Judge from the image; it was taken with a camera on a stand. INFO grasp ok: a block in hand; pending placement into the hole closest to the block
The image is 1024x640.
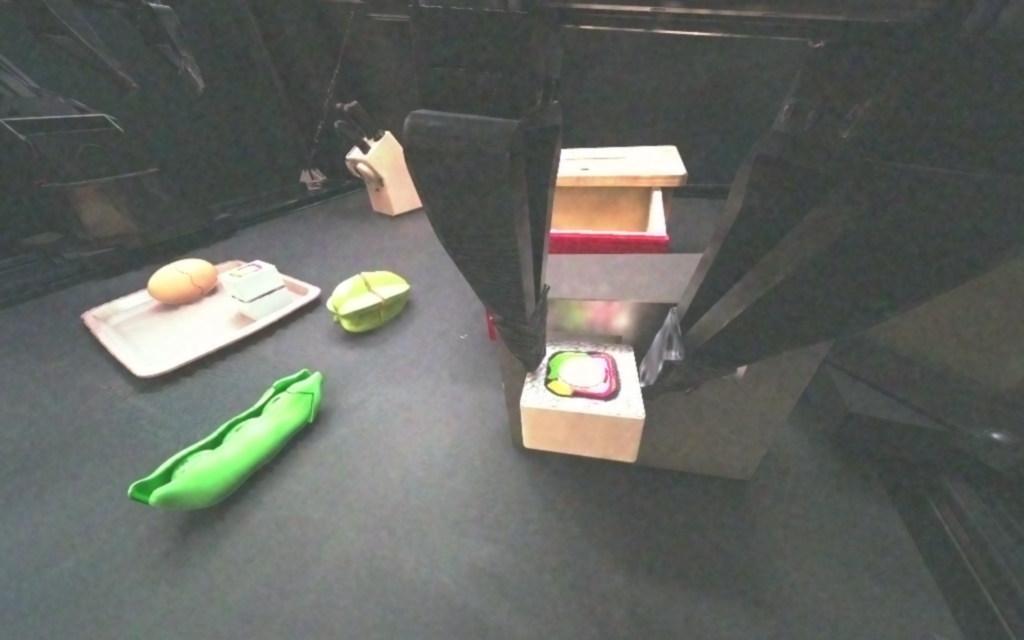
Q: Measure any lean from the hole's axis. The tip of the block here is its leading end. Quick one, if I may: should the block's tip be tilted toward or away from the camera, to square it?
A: Toward
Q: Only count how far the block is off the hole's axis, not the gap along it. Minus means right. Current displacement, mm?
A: -4.7 mm
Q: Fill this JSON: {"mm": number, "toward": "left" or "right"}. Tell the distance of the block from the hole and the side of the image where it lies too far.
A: {"mm": 4.7, "toward": "right"}
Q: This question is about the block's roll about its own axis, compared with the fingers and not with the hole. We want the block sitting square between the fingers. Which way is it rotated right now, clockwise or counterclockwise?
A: Right now it's rotated counterclockwise, by 9°.
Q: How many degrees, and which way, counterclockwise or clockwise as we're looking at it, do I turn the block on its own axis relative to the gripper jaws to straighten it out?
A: 9 degrees clockwise
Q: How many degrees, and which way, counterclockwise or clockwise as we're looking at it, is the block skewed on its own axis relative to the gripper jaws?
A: 9 degrees counterclockwise
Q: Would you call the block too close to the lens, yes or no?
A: No
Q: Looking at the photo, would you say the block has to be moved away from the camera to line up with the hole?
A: No
